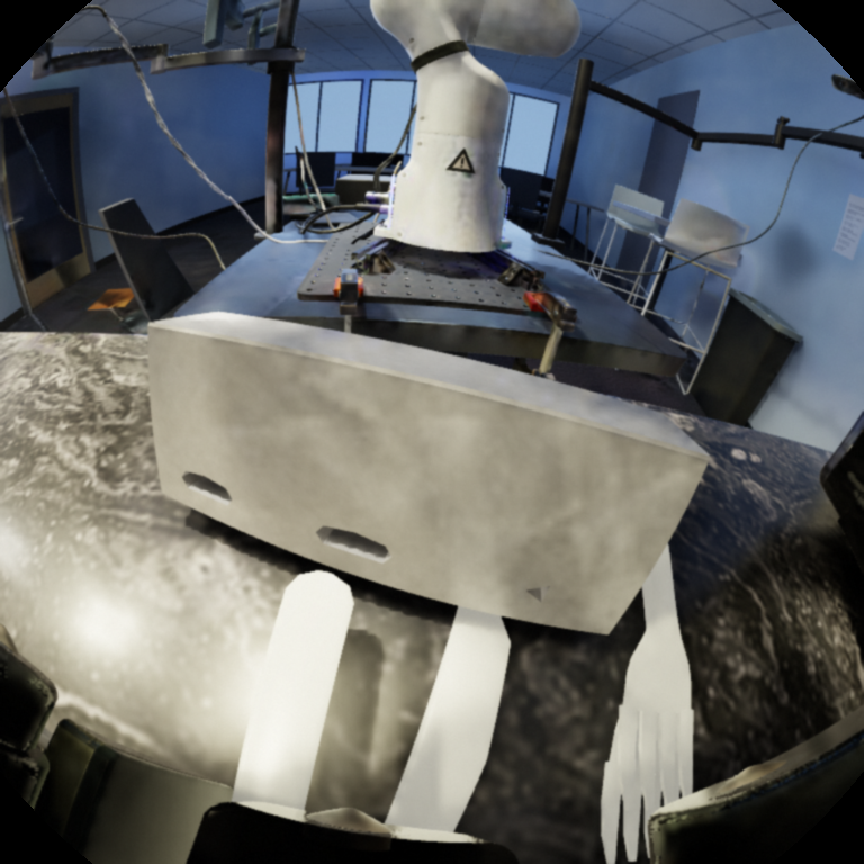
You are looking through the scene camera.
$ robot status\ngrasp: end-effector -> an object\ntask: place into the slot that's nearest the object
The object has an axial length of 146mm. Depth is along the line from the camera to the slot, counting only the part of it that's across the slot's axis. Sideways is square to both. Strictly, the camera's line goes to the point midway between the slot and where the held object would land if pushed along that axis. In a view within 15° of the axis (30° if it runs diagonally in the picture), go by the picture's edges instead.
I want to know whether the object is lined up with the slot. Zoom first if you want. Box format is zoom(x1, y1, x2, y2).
zoom(70, 450, 450, 830)
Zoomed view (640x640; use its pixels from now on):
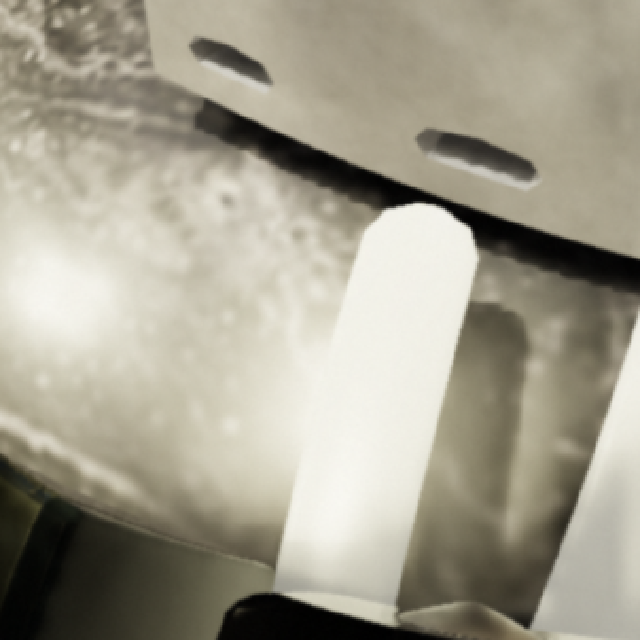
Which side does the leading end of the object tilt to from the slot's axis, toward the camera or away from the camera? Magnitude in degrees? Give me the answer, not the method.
toward, 8.6°
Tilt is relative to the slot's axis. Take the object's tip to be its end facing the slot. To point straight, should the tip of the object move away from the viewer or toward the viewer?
away
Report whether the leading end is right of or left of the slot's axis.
left
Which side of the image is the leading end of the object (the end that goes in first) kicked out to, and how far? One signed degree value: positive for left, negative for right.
15.3°
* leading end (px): (428, 207)
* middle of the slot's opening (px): (476, 156)
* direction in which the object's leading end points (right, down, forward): [0.04, -0.58, 0.82]
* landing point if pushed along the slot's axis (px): (463, 154)
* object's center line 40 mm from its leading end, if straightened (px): (233, 506)
